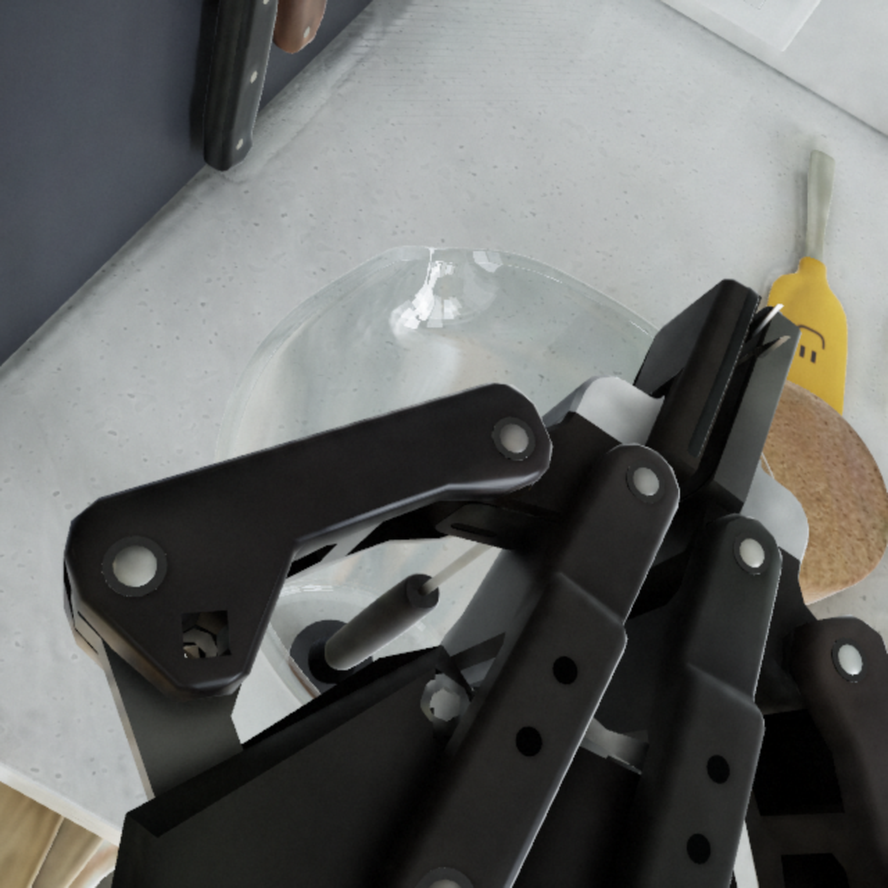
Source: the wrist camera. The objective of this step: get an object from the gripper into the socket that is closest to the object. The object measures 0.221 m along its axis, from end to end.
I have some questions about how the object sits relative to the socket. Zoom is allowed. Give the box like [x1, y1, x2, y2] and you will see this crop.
[260, 580, 400, 720]
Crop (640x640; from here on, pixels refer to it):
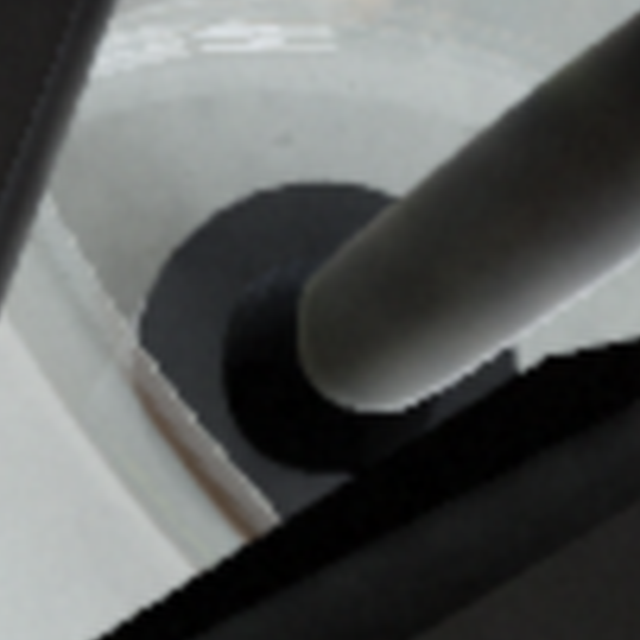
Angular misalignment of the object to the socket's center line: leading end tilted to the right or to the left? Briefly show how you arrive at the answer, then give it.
Leading end at (366, 337)
50 mm back along its center line: (592, 167)
If it were straight, that would be at (528, 106)
The difference has a component of 66.9 px to the right
At about 14.93 px/mm, that's 66.9 / 14.93 = 4.5 mm
Its tail end leans asin(4.5 / 50) = 5° that way, so its leading end points to the left
Answer: Left
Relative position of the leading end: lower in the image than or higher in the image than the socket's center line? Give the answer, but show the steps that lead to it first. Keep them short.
Leading end at (366, 337), socket at (330, 365)
Gap along the axis ≈ 3.1 mm
Pushed straight in, it lands at (358, 349)
Its miss has a component of 19.0 px toward the top of the picture
Scale that way ≈ 12.96 px/mm
Offset = 19.0 / 12.96 = 1.5 mm
Answer: Higher
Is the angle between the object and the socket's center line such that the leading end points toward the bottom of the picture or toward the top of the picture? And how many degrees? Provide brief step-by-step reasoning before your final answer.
Leading end at (366, 337)
50 mm back along its center line: (592, 167)
If it were straight, that would be at (528, 106)
The difference has a component of 52.4 px toward the bottom of the picture
At about 14.55 px/mm, that's 52.4 / 14.55 = 3.6 mm
Its tail end leans asin(3.6 / 50) = 4° that way, so its leading end points toward the top of the picture
Answer: Up, 4 degrees
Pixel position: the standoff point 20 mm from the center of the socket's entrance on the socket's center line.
(388, 282)
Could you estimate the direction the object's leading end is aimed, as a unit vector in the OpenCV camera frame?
[-0.39, 0.41, 0.83]
